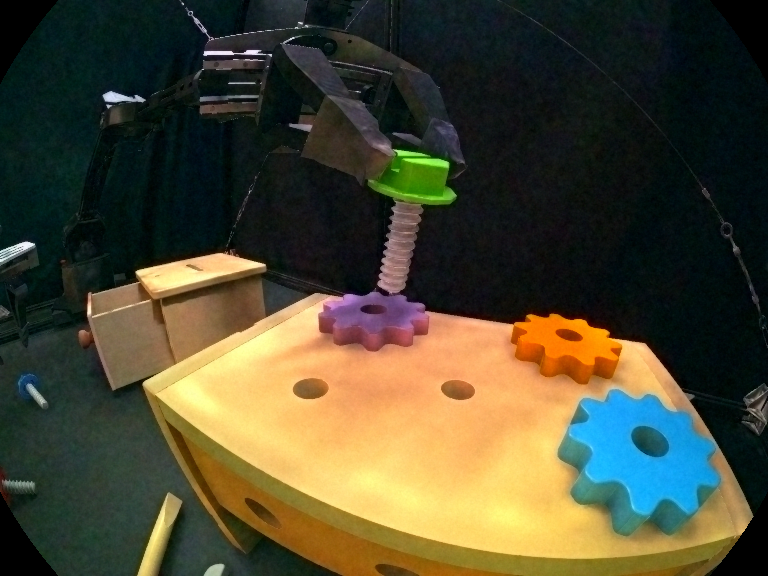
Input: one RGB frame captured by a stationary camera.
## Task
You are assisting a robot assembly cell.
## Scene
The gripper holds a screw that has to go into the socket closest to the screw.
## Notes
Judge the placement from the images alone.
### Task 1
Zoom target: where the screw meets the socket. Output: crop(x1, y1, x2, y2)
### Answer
crop(280, 150, 470, 340)
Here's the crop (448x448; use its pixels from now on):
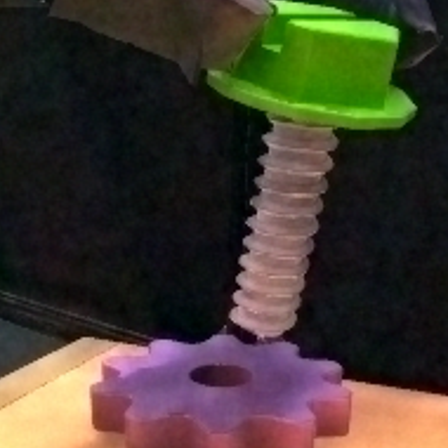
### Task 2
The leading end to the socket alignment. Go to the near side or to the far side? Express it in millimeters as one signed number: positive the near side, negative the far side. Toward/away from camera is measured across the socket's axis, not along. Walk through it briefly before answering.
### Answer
Leading end at (257, 323), socket at (221, 374)
Gap along the axis ≈ 12.8 mm
Pushed straight in, it lands at (255, 385)
Its miss has a component of 9.5 px to the near side
Scale that way ≈ 1.81 px/mm
Offset = 9.5 / 1.81 = 5.2 mm
Final answer: -5.2
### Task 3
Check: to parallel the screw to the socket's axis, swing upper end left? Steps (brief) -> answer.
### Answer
Leading end at (257, 323)
50 mm back along its center line: (309, 71)
If it were straight, that would be at (265, 59)
The difference has a component of 39.5 px right
At about 5.83 px/mm, that's 39.5 / 5.83 = 6.8 mm
Its upper end leans asin(6.8 / 50) = 8° that way, so its leading end points left
Final answer: yes
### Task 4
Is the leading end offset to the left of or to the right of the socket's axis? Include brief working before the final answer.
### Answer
Leading end at (257, 323), socket at (221, 374)
Gap along the axis ≈ 12.8 mm
Pushed straight in, it lands at (255, 385)
Its miss has a component of 33.8 px right
Scale that way ≈ 4.94 px/mm
Offset = 33.8 / 4.94 = 6.8 mm
Final answer: right
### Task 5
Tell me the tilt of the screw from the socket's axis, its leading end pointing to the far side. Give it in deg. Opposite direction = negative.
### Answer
+17
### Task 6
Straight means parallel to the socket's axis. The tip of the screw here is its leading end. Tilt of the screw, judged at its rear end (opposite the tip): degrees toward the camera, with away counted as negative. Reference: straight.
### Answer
17°
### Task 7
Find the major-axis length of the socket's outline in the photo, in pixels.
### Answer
64
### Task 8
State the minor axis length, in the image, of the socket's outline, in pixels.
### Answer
23
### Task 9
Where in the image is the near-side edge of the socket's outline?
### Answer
(220, 387)
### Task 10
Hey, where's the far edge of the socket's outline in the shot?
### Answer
(222, 363)
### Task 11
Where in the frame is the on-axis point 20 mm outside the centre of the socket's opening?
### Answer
(223, 280)
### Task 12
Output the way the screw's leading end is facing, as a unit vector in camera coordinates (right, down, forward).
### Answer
[-0.16, 0.81, 0.56]
